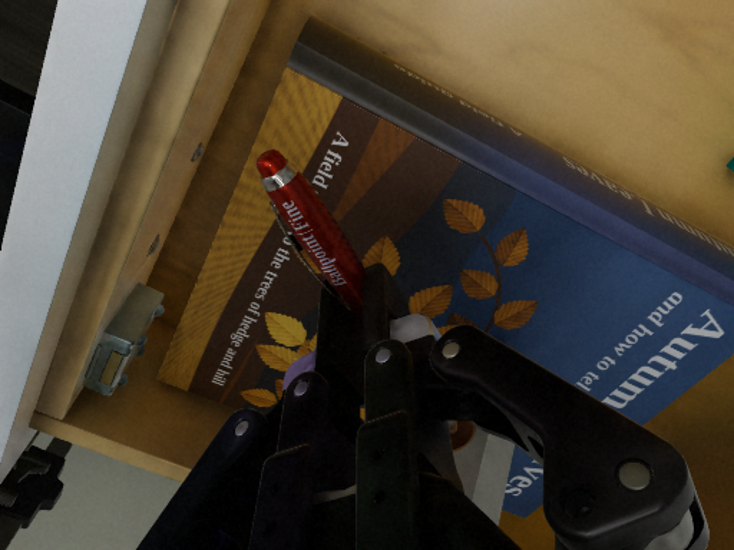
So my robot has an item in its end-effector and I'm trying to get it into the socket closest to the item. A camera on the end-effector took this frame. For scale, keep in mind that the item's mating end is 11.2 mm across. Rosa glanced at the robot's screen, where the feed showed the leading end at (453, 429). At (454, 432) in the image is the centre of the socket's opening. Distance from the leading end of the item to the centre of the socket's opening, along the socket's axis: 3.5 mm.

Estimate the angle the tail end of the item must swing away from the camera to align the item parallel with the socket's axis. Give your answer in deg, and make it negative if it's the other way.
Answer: +5

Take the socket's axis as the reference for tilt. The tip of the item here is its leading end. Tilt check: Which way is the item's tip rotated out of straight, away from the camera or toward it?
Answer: The tip is rotated 5° away from the camera.

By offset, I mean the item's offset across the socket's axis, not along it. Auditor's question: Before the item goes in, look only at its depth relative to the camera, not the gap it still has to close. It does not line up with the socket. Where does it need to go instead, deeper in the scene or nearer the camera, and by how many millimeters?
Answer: Deeper in the scene, 1.8 mm

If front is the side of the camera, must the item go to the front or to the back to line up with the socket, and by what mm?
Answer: To the back, 1.8 mm.

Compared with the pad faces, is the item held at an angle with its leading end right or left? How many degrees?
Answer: 2° left
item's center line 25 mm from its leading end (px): (428, 393)
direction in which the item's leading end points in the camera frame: [0.46, 0.70, 0.54]
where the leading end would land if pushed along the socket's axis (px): (456, 434)
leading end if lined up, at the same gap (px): (450, 427)
